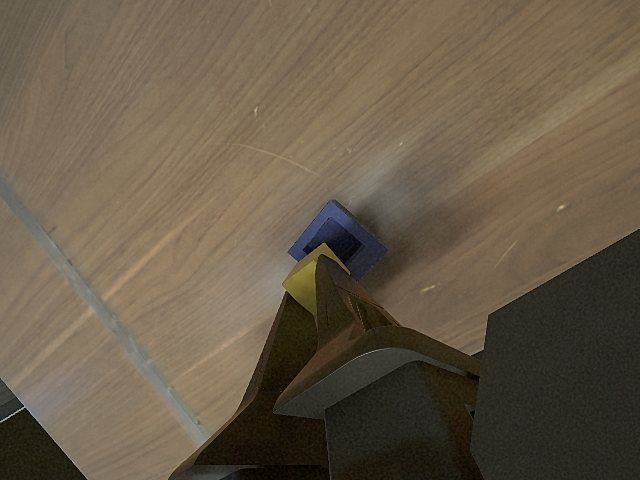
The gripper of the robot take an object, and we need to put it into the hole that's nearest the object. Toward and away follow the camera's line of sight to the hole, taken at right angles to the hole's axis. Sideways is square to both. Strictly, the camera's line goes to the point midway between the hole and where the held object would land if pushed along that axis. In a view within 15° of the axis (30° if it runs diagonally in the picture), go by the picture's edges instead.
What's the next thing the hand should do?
Tilt the object's back end 10° nearer to the camera, pivoting on its leading end. Roll it 10° anticlockwise, as seen from its back end. Move the object 13.4 mm nearer to the camera. Then guide it straight in.
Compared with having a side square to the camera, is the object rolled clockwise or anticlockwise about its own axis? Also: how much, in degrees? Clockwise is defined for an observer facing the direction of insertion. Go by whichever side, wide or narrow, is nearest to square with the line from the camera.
27° clockwise
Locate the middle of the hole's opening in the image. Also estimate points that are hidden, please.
(332, 248)
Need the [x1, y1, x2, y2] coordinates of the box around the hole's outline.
[301, 215, 365, 278]
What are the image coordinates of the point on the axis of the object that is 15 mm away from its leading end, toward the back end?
(316, 280)
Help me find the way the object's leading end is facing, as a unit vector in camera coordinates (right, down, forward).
[0.23, -0.35, 0.91]
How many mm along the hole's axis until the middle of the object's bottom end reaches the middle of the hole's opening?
Can't tell exactly from nearly end-on: probably 0 to 14 mm. A side view would help.
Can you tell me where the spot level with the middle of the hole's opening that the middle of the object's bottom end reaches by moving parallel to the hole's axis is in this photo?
(323, 266)
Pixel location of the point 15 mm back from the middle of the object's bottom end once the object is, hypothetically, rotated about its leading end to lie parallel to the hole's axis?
(318, 276)
